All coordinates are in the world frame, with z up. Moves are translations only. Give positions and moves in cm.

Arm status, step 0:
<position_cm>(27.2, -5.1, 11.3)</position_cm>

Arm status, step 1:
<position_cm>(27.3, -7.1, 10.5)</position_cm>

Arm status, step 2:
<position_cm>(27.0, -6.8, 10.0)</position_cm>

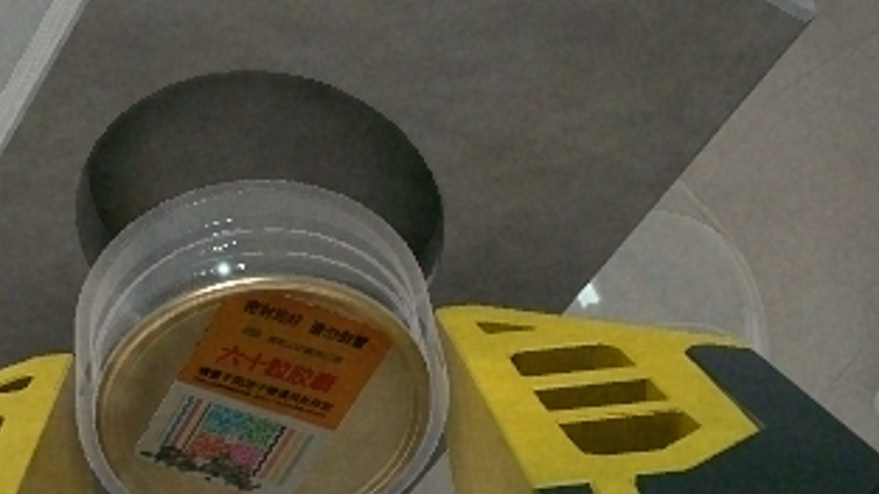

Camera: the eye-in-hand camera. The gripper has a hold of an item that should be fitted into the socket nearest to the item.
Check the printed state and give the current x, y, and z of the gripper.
(27.0, -6.8, 10.0)
